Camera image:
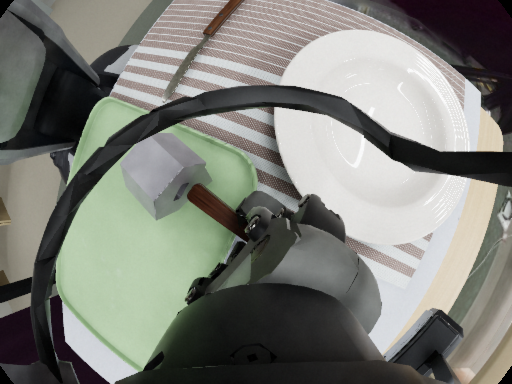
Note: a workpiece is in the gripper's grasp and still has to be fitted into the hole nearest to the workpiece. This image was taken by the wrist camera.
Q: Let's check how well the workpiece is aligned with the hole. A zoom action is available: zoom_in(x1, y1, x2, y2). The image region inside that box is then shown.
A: zoom_in(150, 160, 250, 260)
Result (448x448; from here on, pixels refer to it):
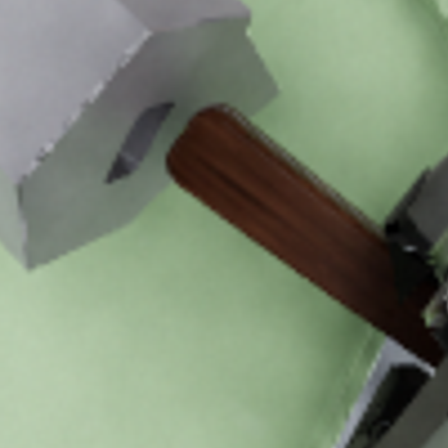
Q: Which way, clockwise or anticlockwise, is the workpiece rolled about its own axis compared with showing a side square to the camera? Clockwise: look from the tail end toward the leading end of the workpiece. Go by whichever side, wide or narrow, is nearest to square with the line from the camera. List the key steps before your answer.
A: Across its leading end, its midline runs from [165, 158] to [205, 100]
Square to the camera, that would run from [162, 160] to [208, 100]
So it's rolled about 21° anticlockwise
So: anticlockwise
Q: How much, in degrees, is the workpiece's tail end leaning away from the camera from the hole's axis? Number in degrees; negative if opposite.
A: +12
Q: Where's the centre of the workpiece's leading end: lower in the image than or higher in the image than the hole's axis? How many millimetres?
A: higher, 7.4 mm
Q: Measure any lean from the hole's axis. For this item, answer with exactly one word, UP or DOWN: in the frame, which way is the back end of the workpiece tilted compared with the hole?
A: UP
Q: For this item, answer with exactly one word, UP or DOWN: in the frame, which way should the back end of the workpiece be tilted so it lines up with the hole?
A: DOWN
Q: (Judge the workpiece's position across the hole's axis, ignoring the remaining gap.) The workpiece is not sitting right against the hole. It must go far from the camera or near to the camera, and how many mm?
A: Near to the camera, by 4.2 mm.
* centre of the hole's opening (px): [138, 142]
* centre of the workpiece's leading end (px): [185, 130]
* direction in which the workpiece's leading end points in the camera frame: [-0.79, -0.61, -0.12]
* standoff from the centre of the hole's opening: 3.4 mm
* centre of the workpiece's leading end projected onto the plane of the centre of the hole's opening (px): [172, 118]
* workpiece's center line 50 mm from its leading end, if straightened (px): [396, 317]
